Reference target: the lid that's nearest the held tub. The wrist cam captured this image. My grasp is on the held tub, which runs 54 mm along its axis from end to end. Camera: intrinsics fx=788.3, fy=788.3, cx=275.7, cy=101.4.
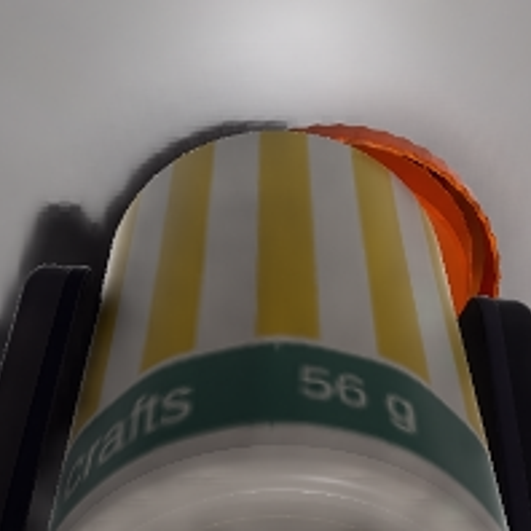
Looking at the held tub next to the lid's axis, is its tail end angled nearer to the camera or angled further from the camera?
Nearer
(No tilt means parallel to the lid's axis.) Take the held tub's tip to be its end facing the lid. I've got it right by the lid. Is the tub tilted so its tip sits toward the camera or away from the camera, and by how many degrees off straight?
Tip away from the camera, 7°
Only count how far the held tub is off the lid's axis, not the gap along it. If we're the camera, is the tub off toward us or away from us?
toward us
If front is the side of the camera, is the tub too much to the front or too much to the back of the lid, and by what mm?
Too much to the front, 8 mm.
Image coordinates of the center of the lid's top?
(330, 296)
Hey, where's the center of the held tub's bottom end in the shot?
(275, 288)
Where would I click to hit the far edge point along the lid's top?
(337, 403)
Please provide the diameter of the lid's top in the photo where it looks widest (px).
280 px
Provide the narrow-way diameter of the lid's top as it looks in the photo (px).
228 px
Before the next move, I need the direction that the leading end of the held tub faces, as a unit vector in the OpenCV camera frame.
[0.00, -0.29, 0.96]
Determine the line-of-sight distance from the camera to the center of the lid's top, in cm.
12.2 cm
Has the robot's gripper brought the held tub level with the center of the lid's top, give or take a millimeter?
No
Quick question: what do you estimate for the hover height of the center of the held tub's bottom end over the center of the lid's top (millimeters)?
7 mm
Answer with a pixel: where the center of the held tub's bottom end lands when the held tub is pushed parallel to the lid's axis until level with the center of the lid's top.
(274, 257)
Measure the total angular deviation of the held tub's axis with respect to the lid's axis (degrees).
7°
